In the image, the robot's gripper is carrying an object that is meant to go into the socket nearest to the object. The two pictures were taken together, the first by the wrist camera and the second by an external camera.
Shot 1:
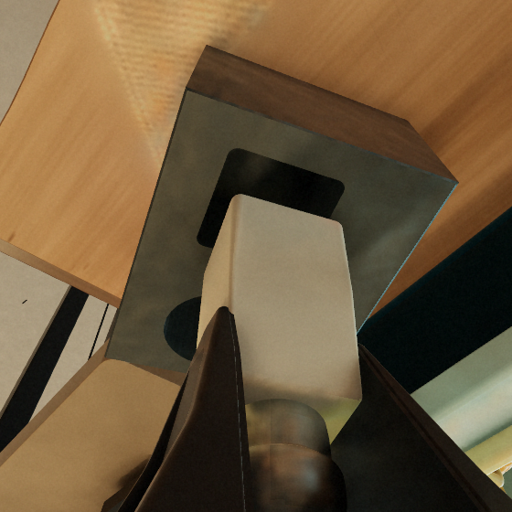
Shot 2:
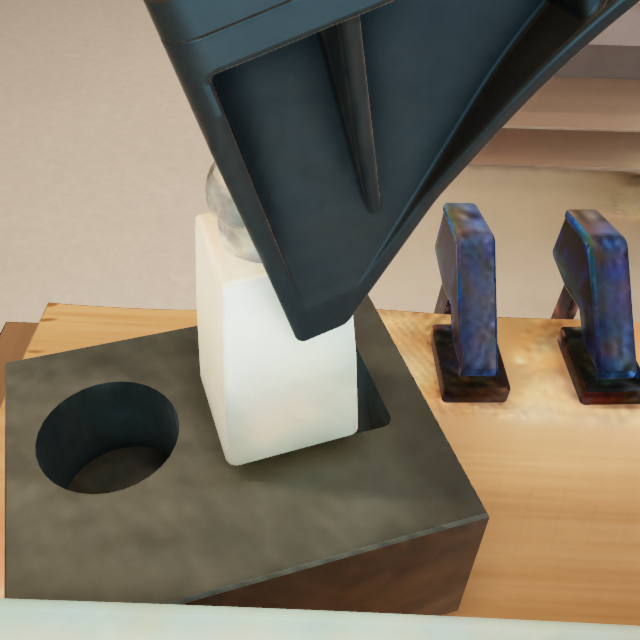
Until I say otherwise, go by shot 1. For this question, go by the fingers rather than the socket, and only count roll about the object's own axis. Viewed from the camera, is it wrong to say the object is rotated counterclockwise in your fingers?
No

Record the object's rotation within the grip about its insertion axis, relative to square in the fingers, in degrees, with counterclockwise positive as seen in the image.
+2.4°

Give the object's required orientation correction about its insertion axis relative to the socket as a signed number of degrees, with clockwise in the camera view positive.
1.6°

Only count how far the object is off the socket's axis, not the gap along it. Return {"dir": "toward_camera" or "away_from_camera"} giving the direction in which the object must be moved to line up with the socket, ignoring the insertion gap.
{"dir": "toward_camera"}
